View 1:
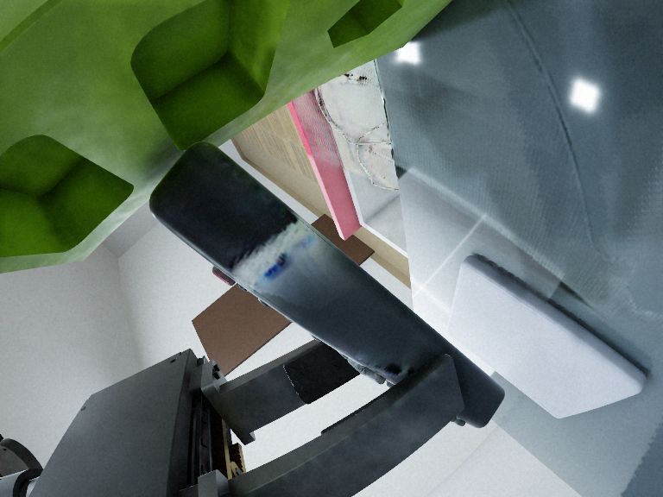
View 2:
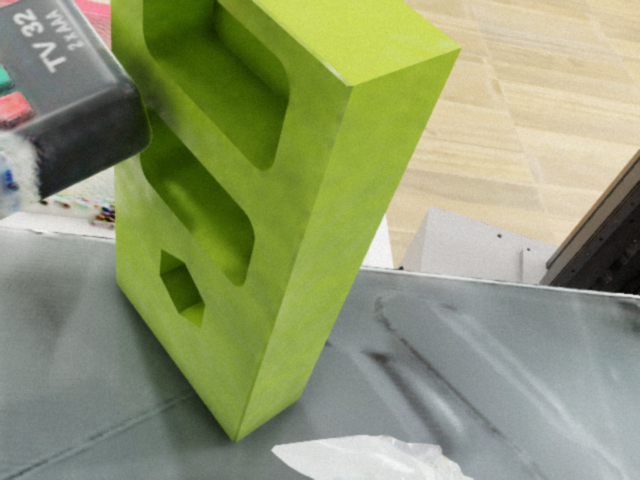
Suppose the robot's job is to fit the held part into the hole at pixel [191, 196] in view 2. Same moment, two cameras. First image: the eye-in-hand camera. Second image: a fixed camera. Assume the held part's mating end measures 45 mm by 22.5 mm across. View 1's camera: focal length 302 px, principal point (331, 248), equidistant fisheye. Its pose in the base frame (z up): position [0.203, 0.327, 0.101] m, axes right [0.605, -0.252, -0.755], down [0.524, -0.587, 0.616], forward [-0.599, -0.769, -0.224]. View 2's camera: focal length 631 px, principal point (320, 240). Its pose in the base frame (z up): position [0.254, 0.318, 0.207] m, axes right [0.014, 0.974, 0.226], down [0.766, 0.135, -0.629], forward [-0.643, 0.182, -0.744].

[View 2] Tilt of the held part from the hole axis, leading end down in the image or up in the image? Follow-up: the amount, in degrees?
7° up

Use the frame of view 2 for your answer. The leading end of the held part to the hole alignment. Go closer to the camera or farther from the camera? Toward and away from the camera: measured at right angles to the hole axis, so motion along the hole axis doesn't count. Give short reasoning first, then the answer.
View 2: leading end at (112, 63), hole at (191, 196)
View 1: leading end at (179, 180), hole at (219, 82)
Let g be the gap along the axis, d the offset away from view 2's camera, and s the offset downward in view 2
s ≈ -36.8 mm
In view 2 it looks 5.0 mm out along the axis: 0.91 g + 0.41 d + 0.05 s = 5.0
In view 1 it looks -26.2 mm across the axis (right is positive): 0.52 d + 0.85 s = -26.2
Solving: g = 3.1 mm, d = 9.8 mm
Answer: Closer

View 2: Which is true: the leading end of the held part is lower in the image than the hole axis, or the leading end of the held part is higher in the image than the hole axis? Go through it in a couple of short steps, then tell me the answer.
Leading end at (112, 63), hole at (191, 196)
Gap along the axis ≈ 3.1 mm
Pushed straight in, it lands at (123, 61)
Its miss has a component of 149.7 px up in the image
Scale that way ≈ 4.07 px/mm
Offset = 149.7 / 4.07 = 36.8 mm
Answer: Higher

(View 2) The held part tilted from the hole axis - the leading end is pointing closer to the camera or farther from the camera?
Closer

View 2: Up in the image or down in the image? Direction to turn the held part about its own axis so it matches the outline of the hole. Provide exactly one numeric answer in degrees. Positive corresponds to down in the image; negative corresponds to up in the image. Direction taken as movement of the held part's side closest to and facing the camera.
-1
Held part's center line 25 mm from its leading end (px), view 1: (243, 232)
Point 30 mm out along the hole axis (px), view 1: (307, 201)
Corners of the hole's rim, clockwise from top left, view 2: (141, 95), (258, 227), (241, 295), (139, 171)
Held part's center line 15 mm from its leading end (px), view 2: (55, 88)
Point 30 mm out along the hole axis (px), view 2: (79, 241)
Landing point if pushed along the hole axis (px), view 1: (174, 172)

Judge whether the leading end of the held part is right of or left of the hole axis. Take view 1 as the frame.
Left

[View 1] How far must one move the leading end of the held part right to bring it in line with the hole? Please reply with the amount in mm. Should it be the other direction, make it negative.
20.7
